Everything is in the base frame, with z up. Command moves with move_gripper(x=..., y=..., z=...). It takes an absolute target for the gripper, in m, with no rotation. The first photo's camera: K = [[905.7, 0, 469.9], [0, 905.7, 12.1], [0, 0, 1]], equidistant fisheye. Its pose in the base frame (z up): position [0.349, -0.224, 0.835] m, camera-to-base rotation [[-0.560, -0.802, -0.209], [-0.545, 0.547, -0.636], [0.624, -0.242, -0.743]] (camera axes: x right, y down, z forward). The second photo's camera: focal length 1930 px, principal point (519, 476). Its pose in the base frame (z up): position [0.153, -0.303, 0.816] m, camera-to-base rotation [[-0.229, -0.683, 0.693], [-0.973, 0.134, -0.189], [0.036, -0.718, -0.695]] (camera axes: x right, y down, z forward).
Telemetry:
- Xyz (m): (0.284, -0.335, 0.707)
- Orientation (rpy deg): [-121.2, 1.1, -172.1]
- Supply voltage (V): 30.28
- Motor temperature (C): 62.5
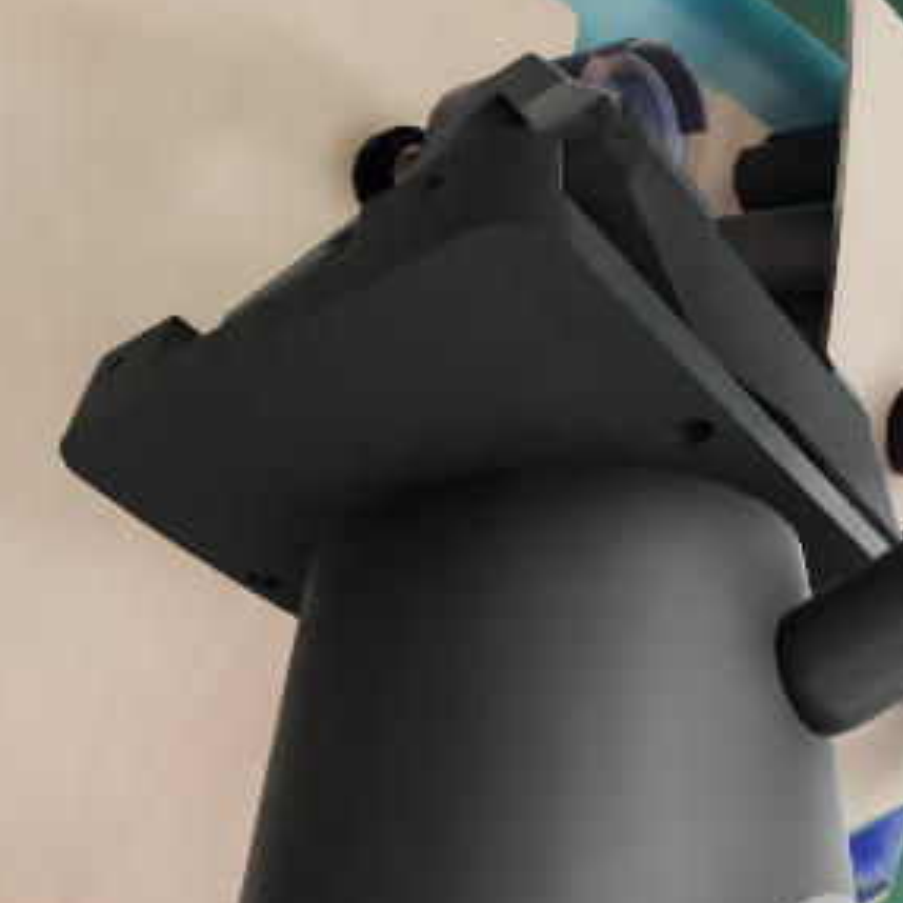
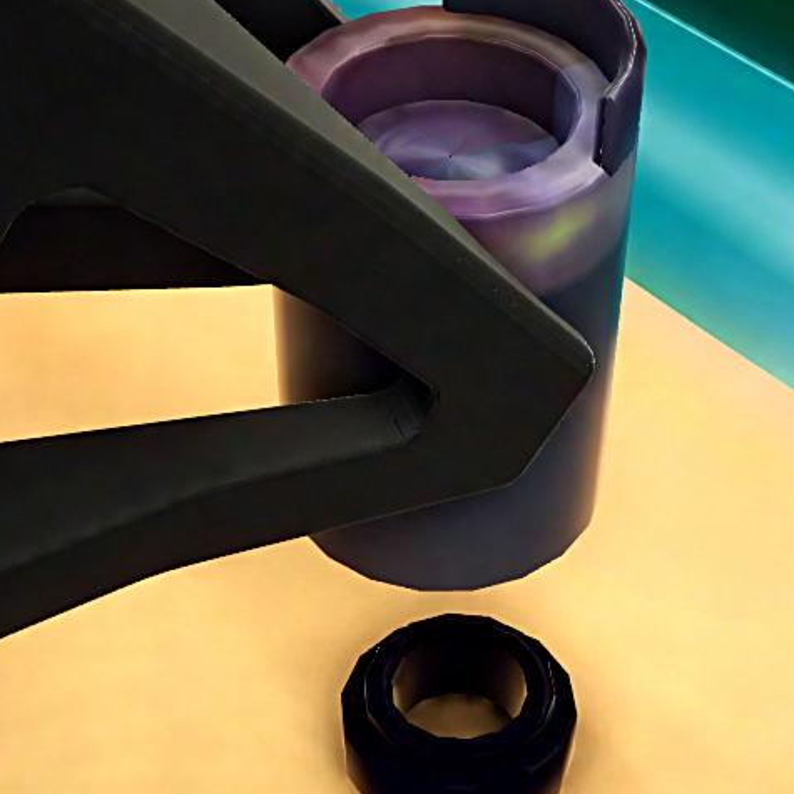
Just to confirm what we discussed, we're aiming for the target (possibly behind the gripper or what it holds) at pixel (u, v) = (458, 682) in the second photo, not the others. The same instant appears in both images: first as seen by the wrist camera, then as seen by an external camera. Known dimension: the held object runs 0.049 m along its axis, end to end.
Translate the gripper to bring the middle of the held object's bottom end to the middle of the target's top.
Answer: move_gripper(x=0.280, y=-0.336, z=0.680)
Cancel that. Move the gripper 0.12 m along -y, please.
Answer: move_gripper(x=0.284, y=-0.455, z=0.707)
